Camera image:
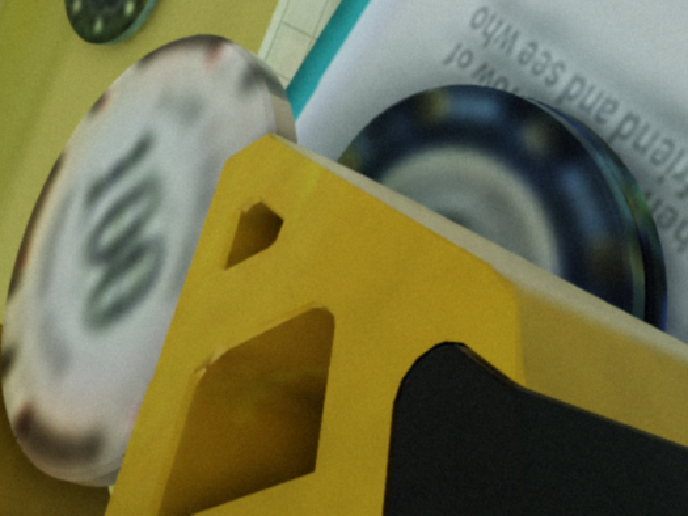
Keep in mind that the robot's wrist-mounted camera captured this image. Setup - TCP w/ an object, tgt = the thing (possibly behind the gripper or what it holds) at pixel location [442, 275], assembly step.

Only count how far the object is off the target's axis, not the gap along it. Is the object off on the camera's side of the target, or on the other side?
the other side

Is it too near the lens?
No

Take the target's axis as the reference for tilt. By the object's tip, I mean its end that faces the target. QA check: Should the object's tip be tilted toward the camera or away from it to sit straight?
The tip should be tilted 6° away from the camera.

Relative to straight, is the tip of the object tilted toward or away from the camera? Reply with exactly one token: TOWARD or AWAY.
TOWARD

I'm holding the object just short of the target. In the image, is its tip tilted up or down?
Down

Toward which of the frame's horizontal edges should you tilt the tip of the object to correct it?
Toward the top edge

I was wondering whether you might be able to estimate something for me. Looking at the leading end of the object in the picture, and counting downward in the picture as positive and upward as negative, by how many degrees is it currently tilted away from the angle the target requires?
+13°
